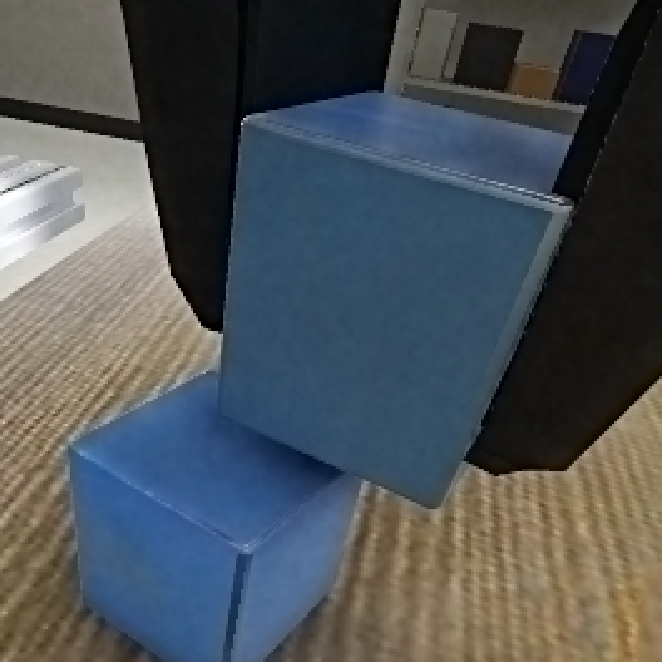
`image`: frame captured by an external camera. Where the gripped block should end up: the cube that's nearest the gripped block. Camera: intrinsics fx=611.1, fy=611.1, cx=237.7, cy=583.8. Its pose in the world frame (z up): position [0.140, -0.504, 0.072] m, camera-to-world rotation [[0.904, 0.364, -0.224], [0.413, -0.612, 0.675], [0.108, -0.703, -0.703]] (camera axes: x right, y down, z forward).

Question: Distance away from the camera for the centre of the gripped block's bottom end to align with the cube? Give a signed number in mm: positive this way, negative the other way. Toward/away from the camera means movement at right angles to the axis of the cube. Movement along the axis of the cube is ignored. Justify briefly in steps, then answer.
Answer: Leading end at (370, 411), cube at (225, 442)
Gap along the axis ≈ 5.1 mm
Pushed straight on, it lands at (360, 445)
Its miss has a component of 21.9 px away from the camera
Scale that way ≈ 4.02 px/mm
Offset = 21.9 / 4.02 = 5.4 mm
=> -5.4
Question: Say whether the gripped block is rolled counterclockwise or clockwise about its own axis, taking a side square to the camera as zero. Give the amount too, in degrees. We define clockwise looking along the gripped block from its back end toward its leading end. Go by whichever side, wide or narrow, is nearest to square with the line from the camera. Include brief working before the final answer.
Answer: Across its leading end, its midline runs from (271, 371) to (481, 456)
Square to the camera, that would run from (260, 383) to (486, 441)
So it's rolled about 15° clockwise
=> 15 deg clockwise
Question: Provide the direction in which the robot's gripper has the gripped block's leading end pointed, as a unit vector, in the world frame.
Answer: [-0.01, 0.03, -1.00]
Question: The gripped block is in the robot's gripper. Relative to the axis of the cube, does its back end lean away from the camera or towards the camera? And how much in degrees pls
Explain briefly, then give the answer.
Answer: Leading end at (370, 411)
20 mm back along its center line: (420, 243)
If it were straight, that would be at (419, 241)
The difference has a component of 1.8 px towards the camera
At about 2.75 px/mm, that's 1.8 / 2.75 = 0.7 mm
Its back end leans asin(0.7 / 20) = 2° that way, so its leading end points away from the camera
=> 2 deg towards
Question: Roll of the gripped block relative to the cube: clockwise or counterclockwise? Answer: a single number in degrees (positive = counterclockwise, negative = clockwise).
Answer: 5
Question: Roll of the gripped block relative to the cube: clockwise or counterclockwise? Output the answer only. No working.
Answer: Counterclockwise
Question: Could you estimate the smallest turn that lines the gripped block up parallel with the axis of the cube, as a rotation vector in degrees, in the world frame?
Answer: [-2, -1, 0]
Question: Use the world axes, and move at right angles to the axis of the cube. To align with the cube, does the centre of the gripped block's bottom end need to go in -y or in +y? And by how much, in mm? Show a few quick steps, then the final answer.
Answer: Move right ≈ -17.6 mm, along [0.97, 0.25, 0.00]
Move away from the camera ≈ -5.5 mm, along [-0.25, 0.97, 0.00]
y: -17.6 × 0.25 + -5.5 × 0.97 = -9.7 mm
=> 9.7 mm -y
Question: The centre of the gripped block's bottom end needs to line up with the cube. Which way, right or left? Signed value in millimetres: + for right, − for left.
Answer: -17.6
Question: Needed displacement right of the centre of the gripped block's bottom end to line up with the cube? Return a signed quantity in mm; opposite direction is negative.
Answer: -17.6
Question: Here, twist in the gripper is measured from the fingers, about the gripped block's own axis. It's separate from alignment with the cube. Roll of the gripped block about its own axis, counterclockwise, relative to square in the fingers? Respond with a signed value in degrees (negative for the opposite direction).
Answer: 7
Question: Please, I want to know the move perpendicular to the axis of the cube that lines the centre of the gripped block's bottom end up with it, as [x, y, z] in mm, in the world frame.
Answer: [-15.6, -9.8, 0.0]
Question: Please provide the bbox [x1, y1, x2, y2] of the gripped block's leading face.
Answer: [211, 336, 511, 518]
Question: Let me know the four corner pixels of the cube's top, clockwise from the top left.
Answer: (55, 441), (209, 366), (379, 442), (248, 553)
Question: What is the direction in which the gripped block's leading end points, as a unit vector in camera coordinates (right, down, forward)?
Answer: [-0.11, 0.68, 0.73]
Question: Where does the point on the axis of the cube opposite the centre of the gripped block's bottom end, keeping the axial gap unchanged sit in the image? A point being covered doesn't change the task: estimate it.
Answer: (229, 406)
